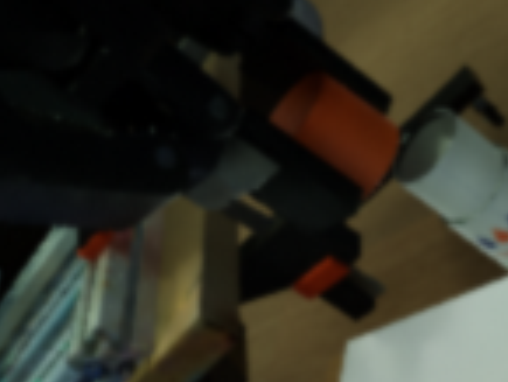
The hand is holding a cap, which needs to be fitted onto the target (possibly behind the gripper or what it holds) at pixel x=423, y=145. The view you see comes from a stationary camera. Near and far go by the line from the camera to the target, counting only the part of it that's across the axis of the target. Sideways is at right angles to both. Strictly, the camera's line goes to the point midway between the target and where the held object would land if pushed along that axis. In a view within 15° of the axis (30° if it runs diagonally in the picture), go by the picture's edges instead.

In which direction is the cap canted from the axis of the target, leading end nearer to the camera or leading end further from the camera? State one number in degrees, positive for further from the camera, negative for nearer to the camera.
-2
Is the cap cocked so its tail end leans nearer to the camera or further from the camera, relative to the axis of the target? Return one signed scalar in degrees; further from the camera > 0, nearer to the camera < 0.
2
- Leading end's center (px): (364, 165)
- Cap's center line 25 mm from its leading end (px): (290, 114)
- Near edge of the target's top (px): (442, 158)
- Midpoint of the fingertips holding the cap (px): (353, 166)
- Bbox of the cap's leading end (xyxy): [330, 122, 400, 211]
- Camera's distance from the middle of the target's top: 21.7 cm
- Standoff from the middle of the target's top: 10.3 mm
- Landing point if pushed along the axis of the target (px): (392, 185)
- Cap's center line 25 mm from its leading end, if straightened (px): (291, 114)
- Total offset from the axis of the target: 13.6 mm
